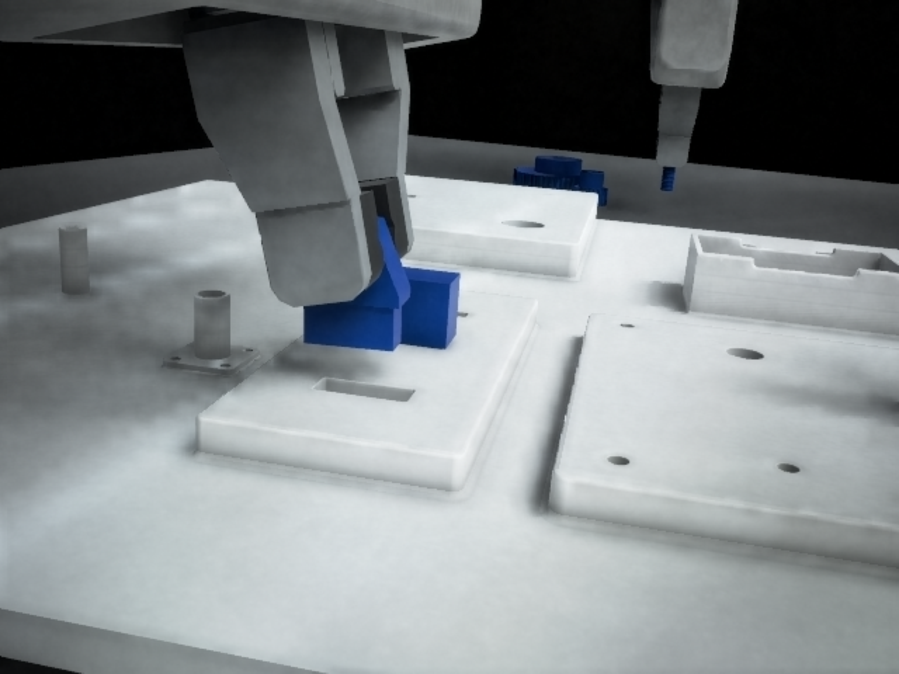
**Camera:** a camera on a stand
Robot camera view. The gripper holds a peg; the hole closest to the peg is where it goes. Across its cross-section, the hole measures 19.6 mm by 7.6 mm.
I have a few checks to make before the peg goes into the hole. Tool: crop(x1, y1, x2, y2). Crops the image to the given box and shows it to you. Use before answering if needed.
crop(240, 260, 460, 480)
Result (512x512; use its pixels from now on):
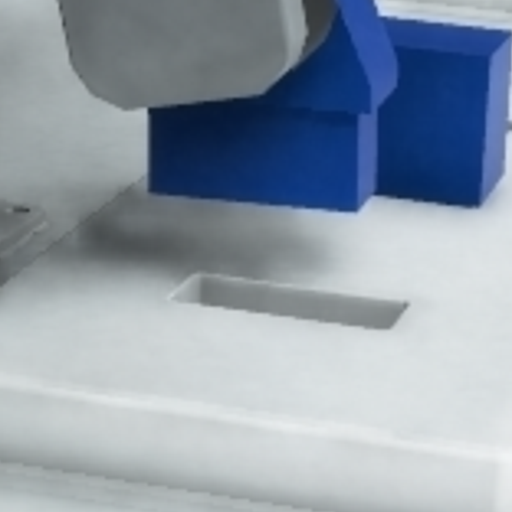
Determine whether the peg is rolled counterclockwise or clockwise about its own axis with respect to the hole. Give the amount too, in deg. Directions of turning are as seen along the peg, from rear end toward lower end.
1° counterclockwise
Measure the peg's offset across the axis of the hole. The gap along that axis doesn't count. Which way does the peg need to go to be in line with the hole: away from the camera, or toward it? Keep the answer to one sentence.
It needs to go toward the camera.
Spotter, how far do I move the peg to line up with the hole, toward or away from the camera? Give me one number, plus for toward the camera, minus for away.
+4.5 mm
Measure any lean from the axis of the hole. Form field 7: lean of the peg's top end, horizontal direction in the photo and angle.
Left, 2°
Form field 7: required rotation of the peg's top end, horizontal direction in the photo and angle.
Right, 2°
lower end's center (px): (263, 191)
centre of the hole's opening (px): (289, 299)
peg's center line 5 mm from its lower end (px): (263, 136)
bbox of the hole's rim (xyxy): [166, 271, 410, 329]
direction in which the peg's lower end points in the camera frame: [-0.04, 0.95, 0.30]
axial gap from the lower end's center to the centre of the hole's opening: 8.3 mm
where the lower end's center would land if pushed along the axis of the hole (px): (259, 280)
